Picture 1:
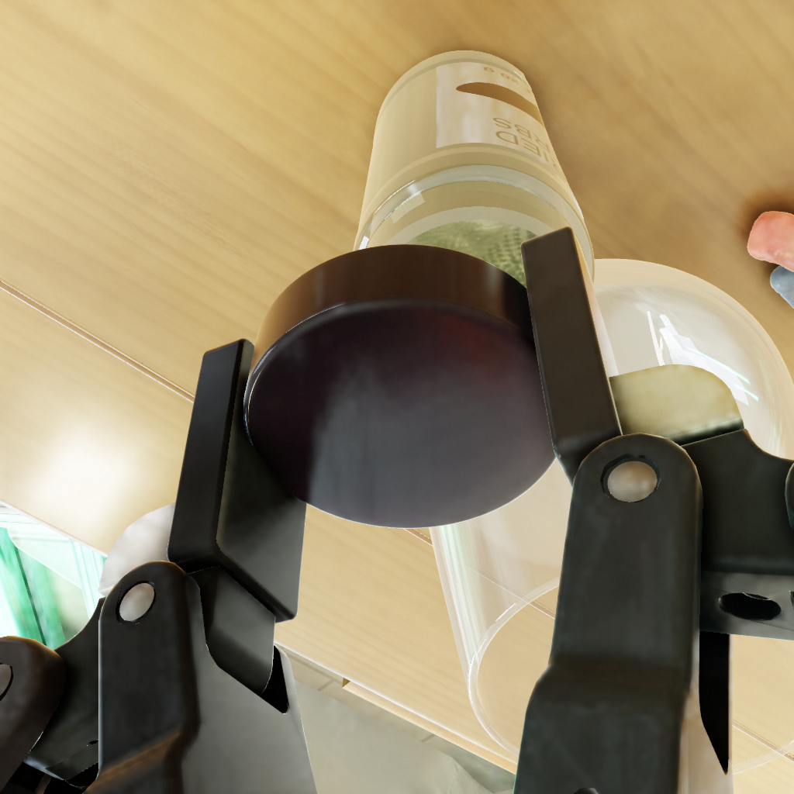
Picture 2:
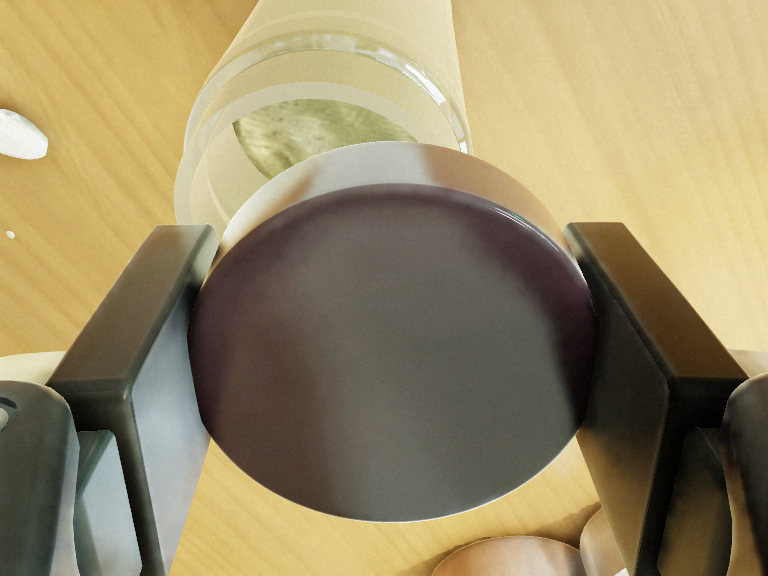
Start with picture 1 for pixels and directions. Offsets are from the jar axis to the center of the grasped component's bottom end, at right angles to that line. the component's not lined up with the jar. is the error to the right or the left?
to the left
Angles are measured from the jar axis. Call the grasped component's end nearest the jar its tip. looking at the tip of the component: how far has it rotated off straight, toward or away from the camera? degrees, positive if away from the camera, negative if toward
-7°
